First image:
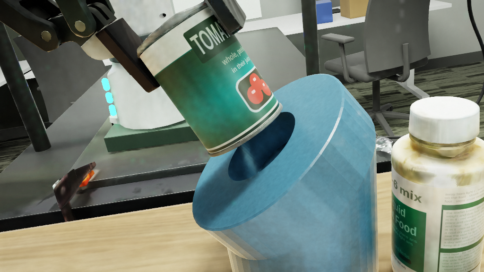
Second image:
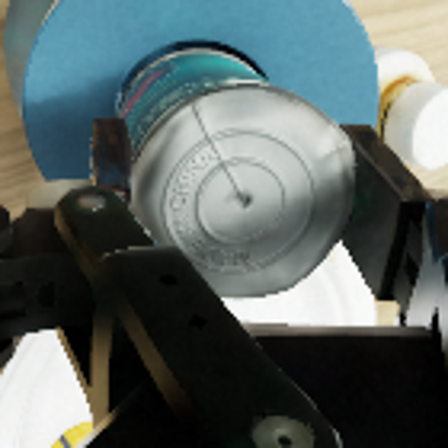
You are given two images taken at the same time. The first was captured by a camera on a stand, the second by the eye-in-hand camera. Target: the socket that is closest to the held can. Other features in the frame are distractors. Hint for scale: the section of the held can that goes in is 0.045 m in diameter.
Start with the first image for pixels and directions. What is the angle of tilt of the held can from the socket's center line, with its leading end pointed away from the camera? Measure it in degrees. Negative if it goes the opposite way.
-8.7
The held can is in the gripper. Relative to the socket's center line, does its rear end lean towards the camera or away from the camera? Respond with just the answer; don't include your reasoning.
away
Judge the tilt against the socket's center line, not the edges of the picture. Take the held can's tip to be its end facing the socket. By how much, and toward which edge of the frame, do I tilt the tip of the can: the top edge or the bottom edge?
11.6° toward the top edge
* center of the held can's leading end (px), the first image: [245, 130]
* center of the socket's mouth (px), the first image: [260, 145]
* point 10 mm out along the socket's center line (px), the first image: [247, 132]
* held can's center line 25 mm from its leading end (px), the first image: [217, 89]
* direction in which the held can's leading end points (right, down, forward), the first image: [0.56, 0.80, 0.21]
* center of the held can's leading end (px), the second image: [194, 129]
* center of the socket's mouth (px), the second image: [194, 115]
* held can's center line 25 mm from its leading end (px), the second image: [209, 152]
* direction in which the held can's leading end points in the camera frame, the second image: [0.02, -0.30, 0.95]
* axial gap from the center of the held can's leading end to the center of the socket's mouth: 11.2 mm
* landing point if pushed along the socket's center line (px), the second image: [194, 113]
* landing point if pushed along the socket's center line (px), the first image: [260, 144]
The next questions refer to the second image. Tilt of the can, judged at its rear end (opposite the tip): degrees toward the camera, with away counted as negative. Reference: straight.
12.1°
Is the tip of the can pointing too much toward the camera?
No
